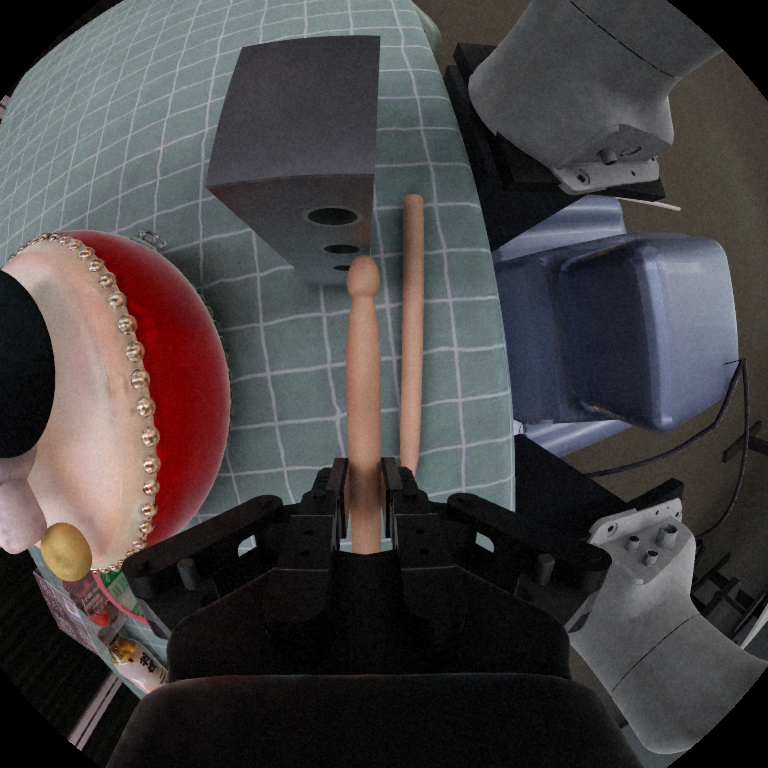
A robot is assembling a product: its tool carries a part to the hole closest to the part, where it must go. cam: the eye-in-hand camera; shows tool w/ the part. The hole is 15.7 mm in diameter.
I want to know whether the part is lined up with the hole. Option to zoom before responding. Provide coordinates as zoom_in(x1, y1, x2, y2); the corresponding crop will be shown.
zoom_in(280, 210, 440, 370)
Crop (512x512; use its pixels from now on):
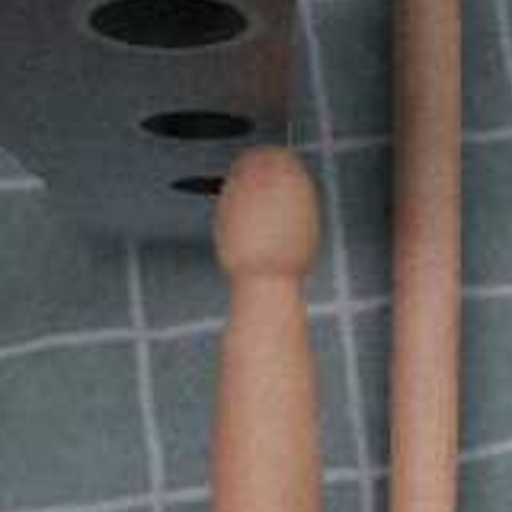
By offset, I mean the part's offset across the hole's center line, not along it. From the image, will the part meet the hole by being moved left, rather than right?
Yes
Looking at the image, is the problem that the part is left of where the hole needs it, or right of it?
It's right of it.
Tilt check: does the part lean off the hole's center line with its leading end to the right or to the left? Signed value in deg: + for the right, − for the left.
-1
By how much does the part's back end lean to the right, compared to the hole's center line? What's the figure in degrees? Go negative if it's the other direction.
1
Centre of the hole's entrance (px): (198, 126)
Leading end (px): (267, 146)
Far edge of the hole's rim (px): (199, 140)
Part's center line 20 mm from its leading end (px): (266, 290)
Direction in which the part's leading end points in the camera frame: [0.00, -0.99, -0.15]
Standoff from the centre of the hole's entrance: 3 mm
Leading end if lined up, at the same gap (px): (197, 146)
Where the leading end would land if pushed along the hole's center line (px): (268, 126)
